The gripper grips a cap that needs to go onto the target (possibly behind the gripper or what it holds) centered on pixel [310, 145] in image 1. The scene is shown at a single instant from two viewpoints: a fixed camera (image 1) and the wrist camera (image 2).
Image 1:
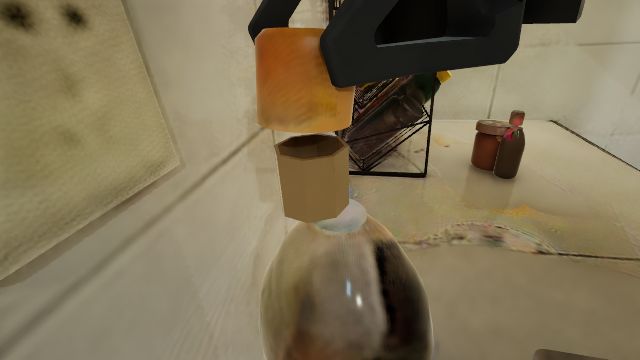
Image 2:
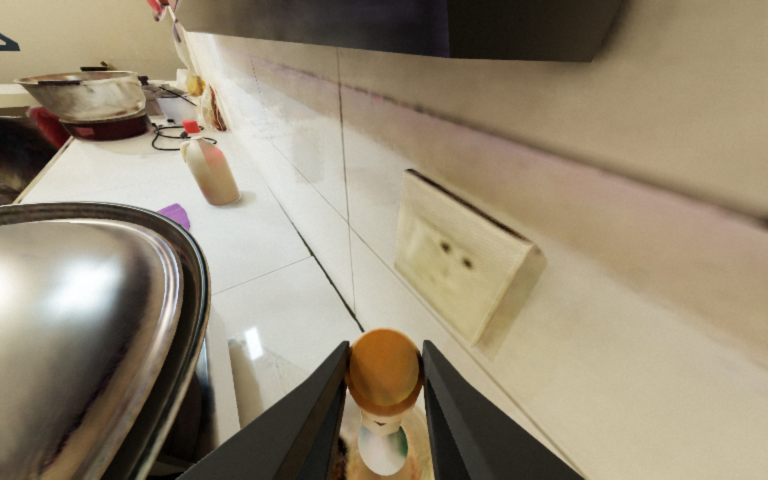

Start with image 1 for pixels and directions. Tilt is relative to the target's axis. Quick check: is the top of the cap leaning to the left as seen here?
No.
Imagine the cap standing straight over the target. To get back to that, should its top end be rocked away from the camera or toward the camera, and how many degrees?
Toward the camera, 4 degrees.
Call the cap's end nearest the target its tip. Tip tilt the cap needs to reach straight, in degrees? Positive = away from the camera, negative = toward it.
+4°
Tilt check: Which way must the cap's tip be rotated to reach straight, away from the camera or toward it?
The tip must be rotated 4° away from the camera.
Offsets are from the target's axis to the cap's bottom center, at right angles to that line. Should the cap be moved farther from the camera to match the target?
Yes
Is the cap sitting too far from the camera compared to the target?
No
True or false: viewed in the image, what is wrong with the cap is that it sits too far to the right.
False
